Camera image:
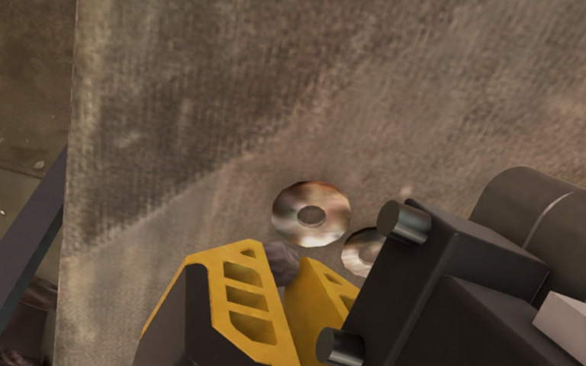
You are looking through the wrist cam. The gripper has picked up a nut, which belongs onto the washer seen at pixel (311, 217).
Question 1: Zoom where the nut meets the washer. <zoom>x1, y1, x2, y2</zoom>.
<zoom>120, 106, 380, 366</zoom>
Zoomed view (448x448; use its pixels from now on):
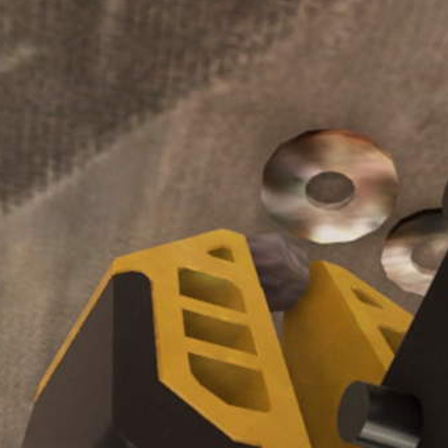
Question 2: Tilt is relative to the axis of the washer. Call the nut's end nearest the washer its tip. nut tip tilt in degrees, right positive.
-3
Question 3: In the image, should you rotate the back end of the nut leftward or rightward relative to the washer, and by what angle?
Leftward, 3°
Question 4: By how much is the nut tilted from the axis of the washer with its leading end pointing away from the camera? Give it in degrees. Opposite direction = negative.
-6
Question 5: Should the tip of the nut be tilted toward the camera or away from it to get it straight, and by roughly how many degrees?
Away from the camera, 6°
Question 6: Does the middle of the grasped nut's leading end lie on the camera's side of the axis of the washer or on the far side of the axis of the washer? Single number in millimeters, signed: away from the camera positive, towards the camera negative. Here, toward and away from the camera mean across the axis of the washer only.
-0.3
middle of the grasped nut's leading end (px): (262, 260)
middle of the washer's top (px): (330, 191)
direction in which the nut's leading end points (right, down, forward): [-0.05, -0.68, 0.74]
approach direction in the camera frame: [0.00, -0.59, 0.81]
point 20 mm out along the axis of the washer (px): (333, 257)
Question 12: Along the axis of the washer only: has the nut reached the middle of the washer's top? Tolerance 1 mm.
no
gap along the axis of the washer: 21.0 mm
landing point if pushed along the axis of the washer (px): (265, 190)
